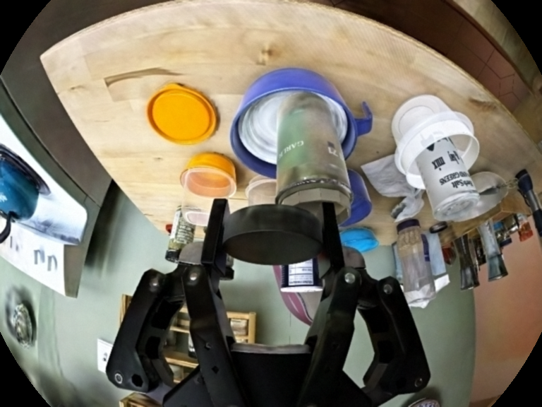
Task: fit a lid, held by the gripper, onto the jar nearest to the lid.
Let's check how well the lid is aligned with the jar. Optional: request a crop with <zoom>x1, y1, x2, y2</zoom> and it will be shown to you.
<zoom>140, 80, 390, 330</zoom>
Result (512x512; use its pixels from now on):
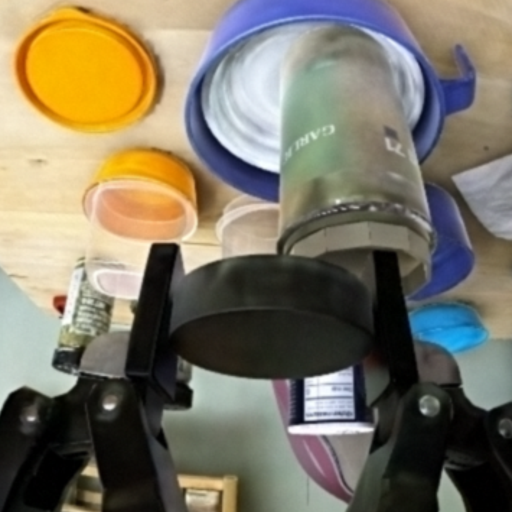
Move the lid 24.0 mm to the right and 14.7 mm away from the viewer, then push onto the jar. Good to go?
No. Swing the lid's rear end 4° away from the viewer, pivoting on its leading end. Then make that move, and push it straight on.
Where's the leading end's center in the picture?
(272,306)
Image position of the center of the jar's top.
(359,282)
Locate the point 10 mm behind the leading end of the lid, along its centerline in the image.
(271,343)
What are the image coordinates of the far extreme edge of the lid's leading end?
(281,341)
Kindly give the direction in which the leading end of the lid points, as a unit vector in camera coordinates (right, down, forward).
[0.02, -0.84, 0.54]
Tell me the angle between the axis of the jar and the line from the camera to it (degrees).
66°
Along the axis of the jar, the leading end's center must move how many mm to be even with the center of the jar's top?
12.4 mm
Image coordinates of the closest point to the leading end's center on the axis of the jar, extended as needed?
(362,322)
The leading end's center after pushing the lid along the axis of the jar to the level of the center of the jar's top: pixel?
(273,263)
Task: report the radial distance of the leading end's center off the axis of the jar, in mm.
28.2 mm
